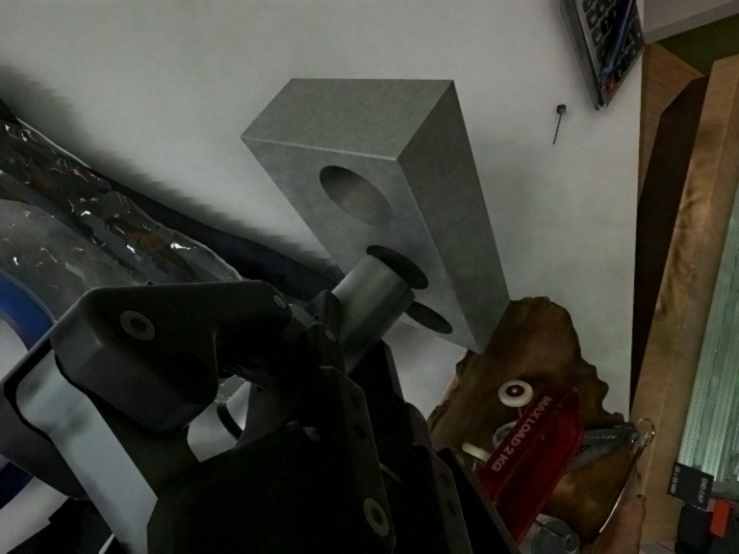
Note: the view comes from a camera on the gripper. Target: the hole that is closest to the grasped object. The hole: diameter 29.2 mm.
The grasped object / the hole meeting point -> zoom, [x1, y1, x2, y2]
[290, 220, 450, 380]
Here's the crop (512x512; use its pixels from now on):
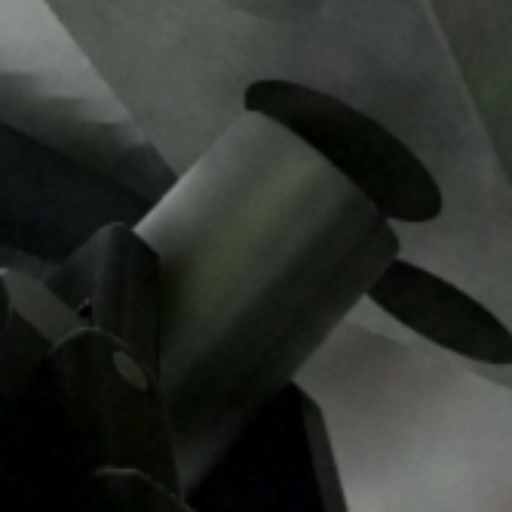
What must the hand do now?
Swing the grasped object's tail end 9 degrees to the right and 10 degrees toward the viewer, pivoting on its leading end. Move the grasped object 0.15 cm toward the viewer. Then guide it straight in.
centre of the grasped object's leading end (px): [323, 180]
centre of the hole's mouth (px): [341, 153]
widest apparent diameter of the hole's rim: 229 px
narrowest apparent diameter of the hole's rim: 83 px
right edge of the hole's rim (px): [437, 215]
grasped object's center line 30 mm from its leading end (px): [165, 356]
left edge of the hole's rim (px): [245, 91]
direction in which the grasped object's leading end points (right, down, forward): [0.67, -0.73, 0.14]
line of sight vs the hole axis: 69 degrees
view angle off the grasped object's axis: 80 degrees
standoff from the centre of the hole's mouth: 0.38 cm
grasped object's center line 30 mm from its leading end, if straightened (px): [198, 377]
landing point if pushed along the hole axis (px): [338, 157]
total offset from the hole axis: 0.15 cm
